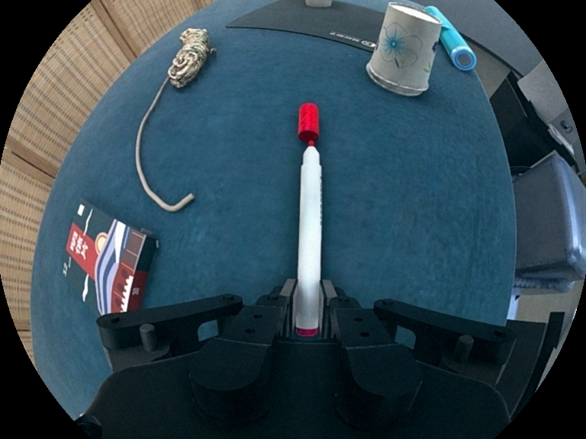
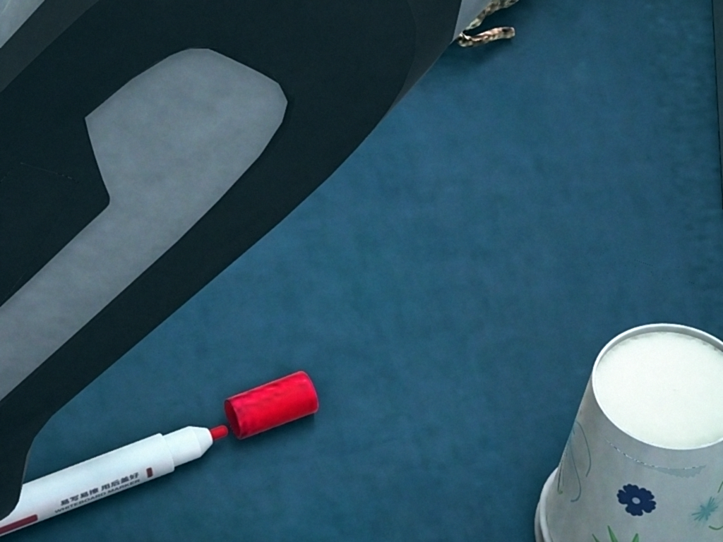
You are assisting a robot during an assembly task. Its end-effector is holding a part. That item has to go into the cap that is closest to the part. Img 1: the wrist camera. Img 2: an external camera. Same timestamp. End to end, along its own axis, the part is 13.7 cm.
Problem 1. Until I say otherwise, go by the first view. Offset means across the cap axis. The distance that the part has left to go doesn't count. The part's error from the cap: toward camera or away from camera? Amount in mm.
Away from camera, 1 mm.
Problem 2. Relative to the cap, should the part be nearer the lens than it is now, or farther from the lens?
Nearer
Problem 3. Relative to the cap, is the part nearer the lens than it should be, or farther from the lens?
Farther
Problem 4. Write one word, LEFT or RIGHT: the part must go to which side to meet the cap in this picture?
LEFT
